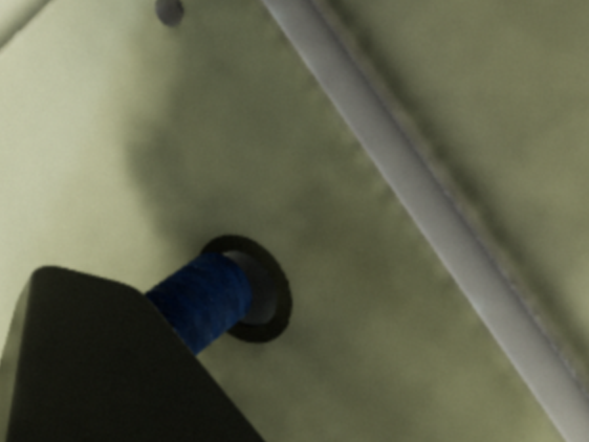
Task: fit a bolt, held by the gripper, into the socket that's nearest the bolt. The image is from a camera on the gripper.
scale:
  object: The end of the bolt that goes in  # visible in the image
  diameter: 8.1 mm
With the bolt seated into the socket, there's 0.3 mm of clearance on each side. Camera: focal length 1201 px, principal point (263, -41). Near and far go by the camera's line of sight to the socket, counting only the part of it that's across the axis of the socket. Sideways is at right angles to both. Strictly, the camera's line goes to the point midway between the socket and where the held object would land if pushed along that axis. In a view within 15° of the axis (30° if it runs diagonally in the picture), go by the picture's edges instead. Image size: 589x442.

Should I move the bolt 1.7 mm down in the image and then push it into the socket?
Yes. It's already straight, so go ahead.
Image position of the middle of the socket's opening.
(242, 289)
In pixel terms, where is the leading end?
(220, 286)
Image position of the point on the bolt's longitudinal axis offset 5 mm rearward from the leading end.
(194, 305)
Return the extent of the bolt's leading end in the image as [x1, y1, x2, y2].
[190, 250, 252, 321]
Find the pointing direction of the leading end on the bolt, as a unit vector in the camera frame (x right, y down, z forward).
[0.52, -0.18, 0.84]
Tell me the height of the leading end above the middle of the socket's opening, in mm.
2.2 mm
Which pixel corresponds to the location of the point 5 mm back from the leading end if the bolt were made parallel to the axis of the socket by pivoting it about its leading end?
(194, 306)
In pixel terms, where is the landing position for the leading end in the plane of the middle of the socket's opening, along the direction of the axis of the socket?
(231, 278)
